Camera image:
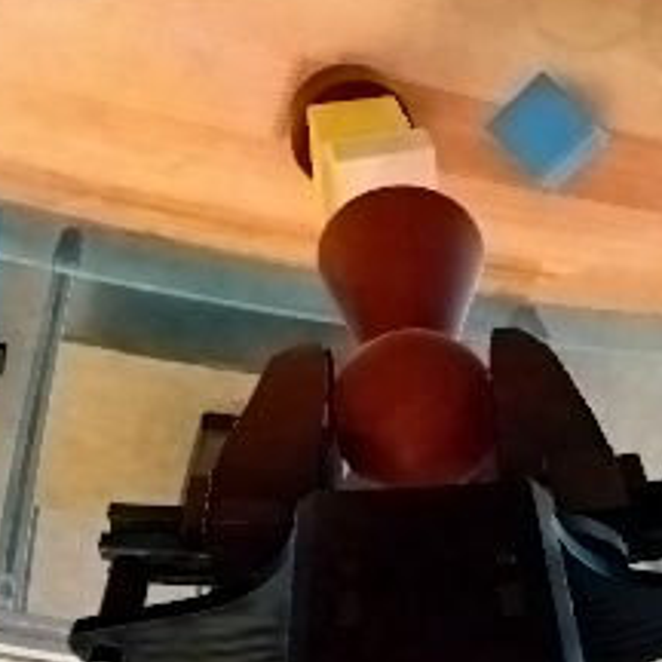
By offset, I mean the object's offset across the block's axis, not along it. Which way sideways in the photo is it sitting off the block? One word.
left
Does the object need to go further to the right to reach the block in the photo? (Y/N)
Y
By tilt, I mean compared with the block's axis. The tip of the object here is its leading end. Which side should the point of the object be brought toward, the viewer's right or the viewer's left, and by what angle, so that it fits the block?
The viewer's left, 9°
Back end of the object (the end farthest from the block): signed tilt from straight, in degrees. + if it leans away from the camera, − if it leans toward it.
-4°
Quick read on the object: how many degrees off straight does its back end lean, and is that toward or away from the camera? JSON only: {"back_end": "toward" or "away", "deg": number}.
{"back_end": "toward", "deg": 4}
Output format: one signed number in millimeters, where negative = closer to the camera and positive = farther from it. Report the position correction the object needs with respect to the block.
10
